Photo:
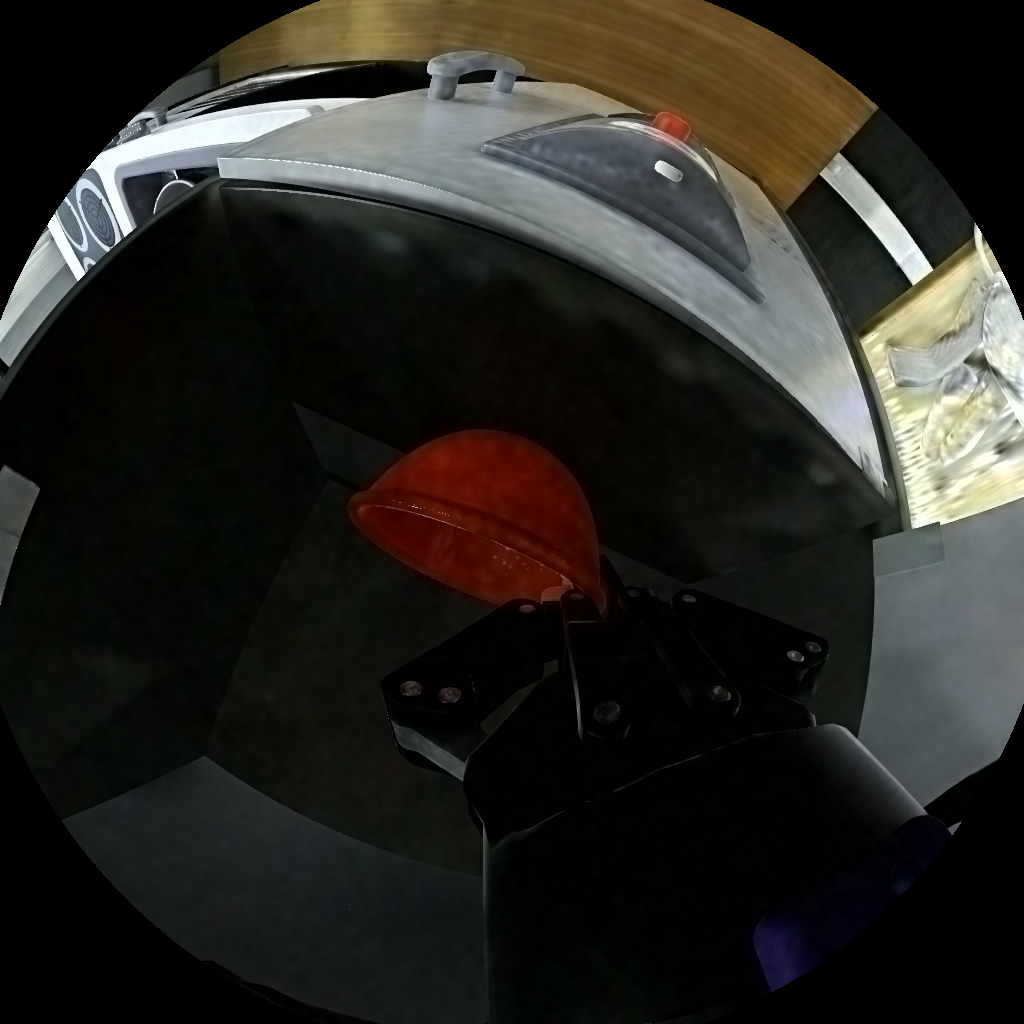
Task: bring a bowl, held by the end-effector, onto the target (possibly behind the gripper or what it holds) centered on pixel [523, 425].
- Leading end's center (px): (512, 468)
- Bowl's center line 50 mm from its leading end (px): (471, 568)
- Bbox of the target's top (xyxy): [217, 186, 898, 584]
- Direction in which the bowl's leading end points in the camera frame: [0.34, -0.86, 0.38]
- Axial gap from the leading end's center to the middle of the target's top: 4.2 mm
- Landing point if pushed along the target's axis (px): (515, 461)

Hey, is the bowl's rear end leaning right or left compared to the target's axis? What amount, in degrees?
Right, 1°

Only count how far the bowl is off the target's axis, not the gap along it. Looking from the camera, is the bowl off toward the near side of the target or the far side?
Far side

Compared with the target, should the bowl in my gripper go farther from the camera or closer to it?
It should go closer to the camera.
